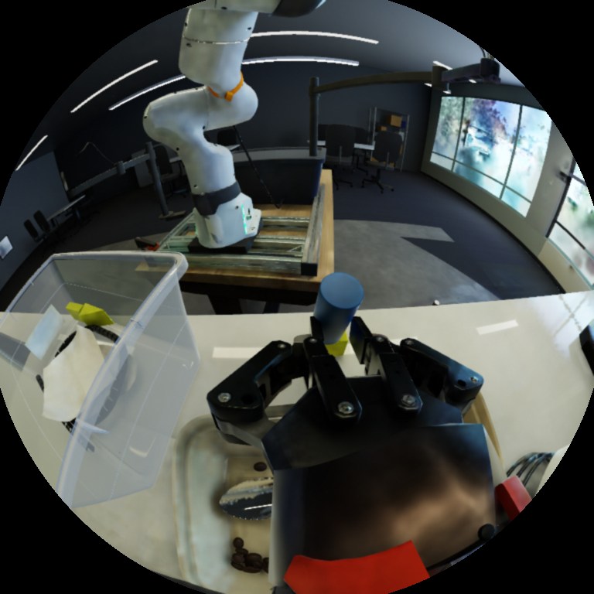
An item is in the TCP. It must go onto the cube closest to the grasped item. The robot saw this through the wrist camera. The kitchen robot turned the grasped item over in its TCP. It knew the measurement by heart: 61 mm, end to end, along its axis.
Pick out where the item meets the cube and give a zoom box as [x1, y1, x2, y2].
[250, 240, 400, 390]
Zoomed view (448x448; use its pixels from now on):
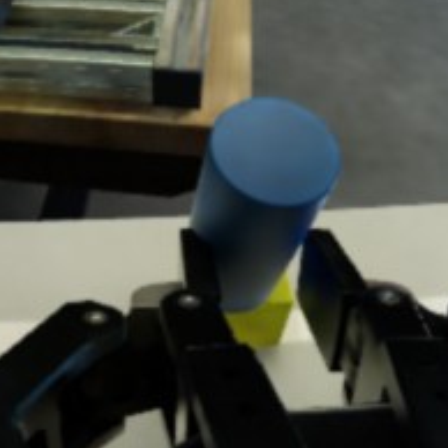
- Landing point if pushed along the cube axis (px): [227, 278]
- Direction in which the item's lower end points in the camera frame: [-0.06, 0.55, 0.83]
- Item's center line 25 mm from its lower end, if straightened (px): [238, 213]
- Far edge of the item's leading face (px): [238, 225]
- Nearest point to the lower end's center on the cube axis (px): [243, 258]
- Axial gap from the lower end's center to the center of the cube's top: 5.9 mm

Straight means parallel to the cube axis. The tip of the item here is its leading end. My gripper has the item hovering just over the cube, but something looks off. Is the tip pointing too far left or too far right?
Too far left.

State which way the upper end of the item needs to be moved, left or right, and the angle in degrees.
Left, 7 degrees
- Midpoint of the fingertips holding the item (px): [251, 261]
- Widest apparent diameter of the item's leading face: 99 px
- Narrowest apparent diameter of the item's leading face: 89 px
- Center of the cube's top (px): [241, 269]
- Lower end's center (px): [229, 267]

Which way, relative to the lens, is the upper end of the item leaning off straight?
Toward the lens

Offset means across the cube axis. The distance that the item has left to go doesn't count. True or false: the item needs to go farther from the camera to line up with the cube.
True
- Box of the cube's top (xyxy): [189, 230, 295, 312]
